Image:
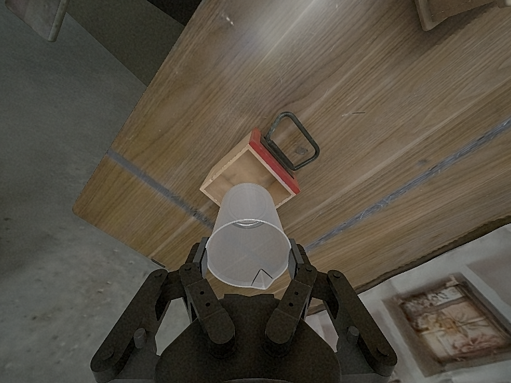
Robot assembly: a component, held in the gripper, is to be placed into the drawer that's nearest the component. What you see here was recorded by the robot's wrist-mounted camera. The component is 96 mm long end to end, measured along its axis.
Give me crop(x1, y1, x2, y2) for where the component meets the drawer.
crop(110, 90, 320, 300)
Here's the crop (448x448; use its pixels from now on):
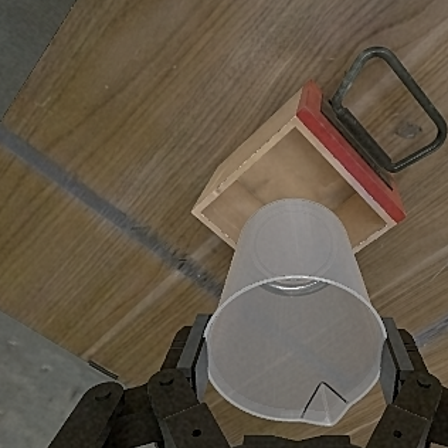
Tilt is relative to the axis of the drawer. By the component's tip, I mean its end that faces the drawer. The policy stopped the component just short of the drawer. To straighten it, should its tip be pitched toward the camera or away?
Its tip should be pitched toward the camera.
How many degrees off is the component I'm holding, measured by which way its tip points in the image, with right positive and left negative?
-4.1°
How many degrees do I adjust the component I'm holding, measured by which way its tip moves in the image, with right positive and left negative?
4.1°
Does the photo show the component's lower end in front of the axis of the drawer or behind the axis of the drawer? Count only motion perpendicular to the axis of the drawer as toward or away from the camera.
In front
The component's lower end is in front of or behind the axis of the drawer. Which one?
In front
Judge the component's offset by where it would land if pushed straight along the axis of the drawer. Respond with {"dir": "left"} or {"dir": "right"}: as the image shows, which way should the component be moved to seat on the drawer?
{"dir": "left"}
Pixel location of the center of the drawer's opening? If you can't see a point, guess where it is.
(293, 218)
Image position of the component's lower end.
(293, 245)
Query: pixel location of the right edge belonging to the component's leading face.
(341, 250)
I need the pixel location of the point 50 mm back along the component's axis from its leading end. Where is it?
(294, 291)
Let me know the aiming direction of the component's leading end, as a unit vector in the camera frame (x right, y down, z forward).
[-0.05, -0.40, 0.91]
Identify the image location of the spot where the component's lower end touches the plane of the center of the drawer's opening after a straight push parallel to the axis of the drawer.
(299, 200)
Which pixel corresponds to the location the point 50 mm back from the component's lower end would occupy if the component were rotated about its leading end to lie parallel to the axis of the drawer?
(286, 299)
